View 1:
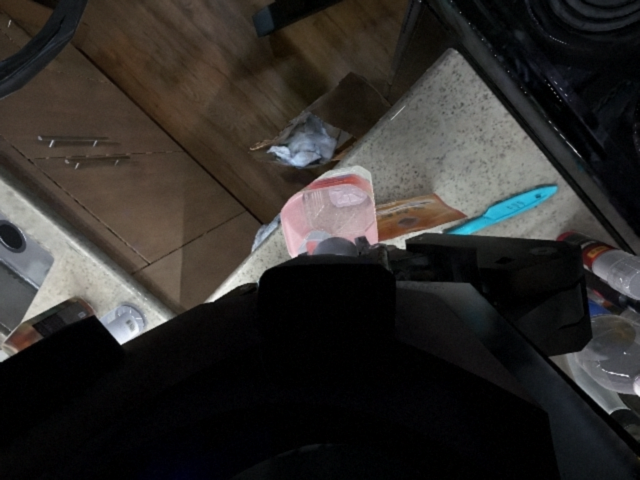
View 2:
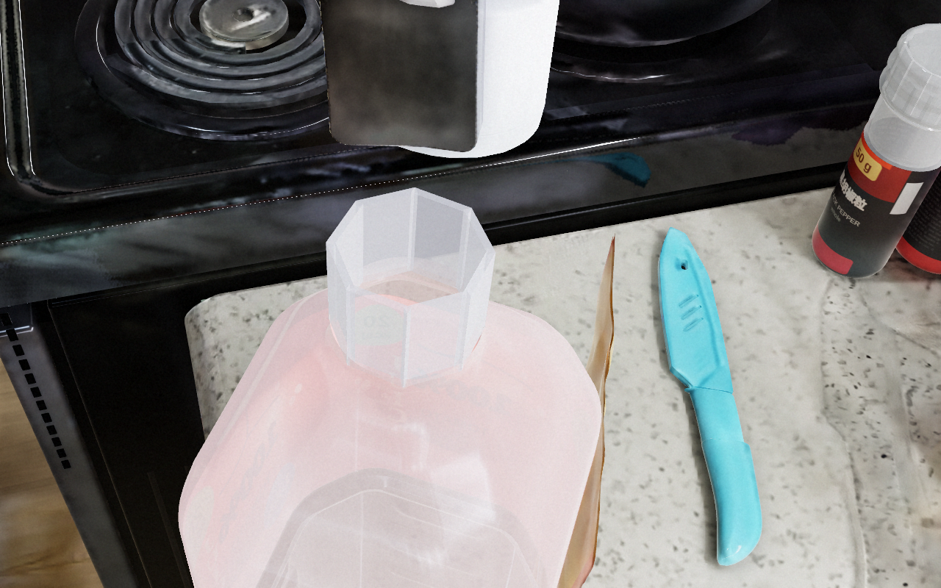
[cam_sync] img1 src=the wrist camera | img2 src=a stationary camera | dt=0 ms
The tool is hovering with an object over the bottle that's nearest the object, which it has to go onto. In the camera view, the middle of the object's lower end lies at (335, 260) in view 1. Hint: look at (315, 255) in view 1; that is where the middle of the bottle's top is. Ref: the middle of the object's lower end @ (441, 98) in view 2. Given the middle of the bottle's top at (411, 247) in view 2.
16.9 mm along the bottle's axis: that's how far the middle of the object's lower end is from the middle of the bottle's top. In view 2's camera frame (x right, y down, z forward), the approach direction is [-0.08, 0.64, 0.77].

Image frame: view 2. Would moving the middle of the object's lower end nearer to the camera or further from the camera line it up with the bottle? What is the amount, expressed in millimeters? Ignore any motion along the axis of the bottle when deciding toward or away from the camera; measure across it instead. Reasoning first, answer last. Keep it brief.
View 2: leading end at (441, 98), bottle at (411, 247)
View 1: leading end at (335, 260), bottle at (315, 255)
Let g be the gap along the axis, d the offset away from view 2's camera, and s the offset to the right in view 2
s ≈ 3.3 mm
In view 2 it looks 24.1 mm out along the axis: 0.67 g + 0.74 d - 0.01 s = 24.1
In view 1 it looks -2.9 mm out along the axis: 0.43 g - 0.7 d + 0.56 s = -2.9
Solving: g = 17.0 mm, d = 17.2 mm
Final answer: 17.2 mm nearer
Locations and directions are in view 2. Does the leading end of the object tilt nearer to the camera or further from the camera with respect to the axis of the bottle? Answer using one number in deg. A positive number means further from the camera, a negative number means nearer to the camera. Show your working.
If it were straight, the object would be seen about 50° from end-on
It's seen about 58° from end-on
Its rear end leans 58 - 50 = 8° further from the camera, so its leading end points nearer to the camera
Final answer: -8
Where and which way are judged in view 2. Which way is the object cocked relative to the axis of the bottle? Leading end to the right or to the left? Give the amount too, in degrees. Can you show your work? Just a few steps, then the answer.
Leading end at (441, 98)
10 mm back along its center line: (450, 43)
If it were straight, that would be at (445, 48)
The difference has a component of 4.7 px to the right
At about 6.5 px/mm, that's 4.7 / 6.5 = 0.7 mm
Its rear end leans asin(0.7 / 10) = 4° that way, so its leading end points to the left
Final answer: 4 degrees left
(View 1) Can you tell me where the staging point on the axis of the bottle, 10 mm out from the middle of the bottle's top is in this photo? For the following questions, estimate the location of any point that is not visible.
(312, 261)
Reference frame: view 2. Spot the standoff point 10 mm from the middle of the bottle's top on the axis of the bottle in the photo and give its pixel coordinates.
(413, 204)
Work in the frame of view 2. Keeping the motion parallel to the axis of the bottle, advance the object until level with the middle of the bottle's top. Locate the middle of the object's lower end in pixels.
(436, 175)
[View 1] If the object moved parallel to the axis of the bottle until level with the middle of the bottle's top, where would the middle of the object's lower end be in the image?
(338, 250)
